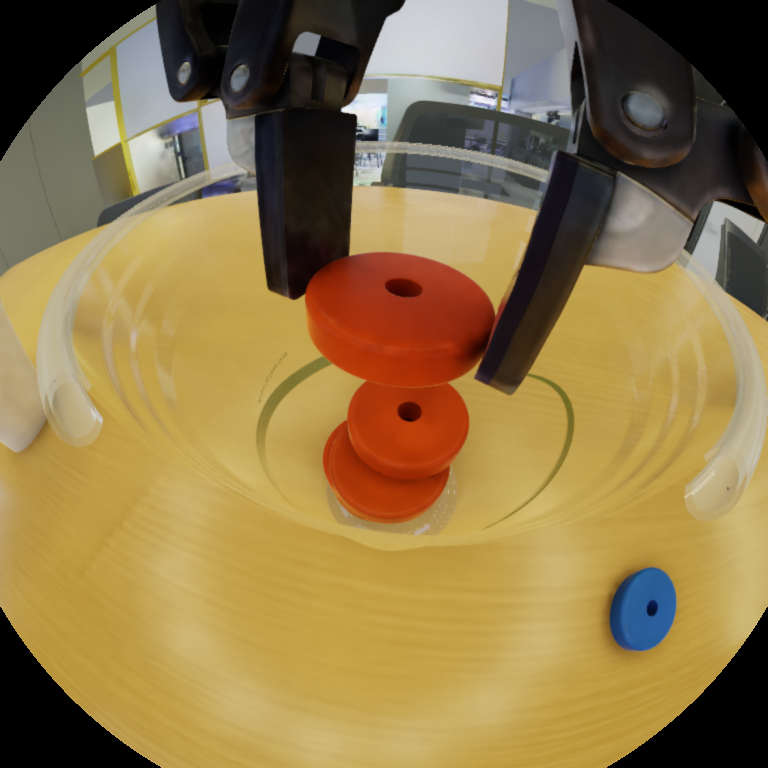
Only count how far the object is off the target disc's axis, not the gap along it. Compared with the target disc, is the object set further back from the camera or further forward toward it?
Further forward
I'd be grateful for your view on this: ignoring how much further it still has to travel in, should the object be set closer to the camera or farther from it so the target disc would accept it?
farther
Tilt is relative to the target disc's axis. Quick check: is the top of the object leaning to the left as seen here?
No.
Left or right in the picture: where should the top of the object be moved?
Left
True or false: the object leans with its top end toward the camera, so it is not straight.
False
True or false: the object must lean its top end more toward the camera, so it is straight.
True
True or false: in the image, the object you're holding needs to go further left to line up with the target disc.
False
